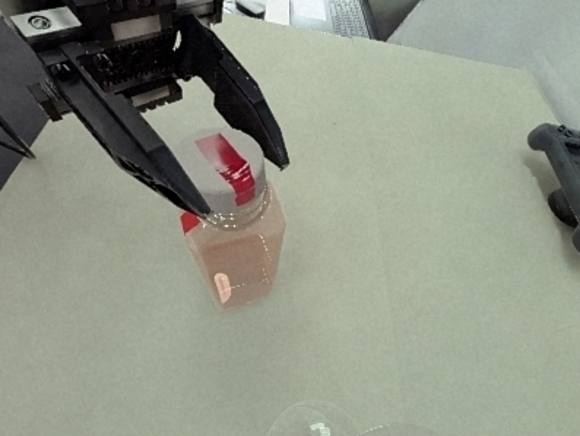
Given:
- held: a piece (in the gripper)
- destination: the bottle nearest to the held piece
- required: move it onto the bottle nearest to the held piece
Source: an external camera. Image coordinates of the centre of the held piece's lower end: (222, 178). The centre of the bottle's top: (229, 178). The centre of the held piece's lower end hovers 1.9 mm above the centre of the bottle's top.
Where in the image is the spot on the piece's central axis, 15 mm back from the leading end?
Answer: (219, 155)
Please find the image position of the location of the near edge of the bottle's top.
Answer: (233, 209)
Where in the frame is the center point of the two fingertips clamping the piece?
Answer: (246, 191)
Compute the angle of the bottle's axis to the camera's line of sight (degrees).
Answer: 38°
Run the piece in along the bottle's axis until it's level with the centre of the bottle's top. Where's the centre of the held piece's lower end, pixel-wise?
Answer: (223, 180)
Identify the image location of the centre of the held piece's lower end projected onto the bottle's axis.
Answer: (229, 176)
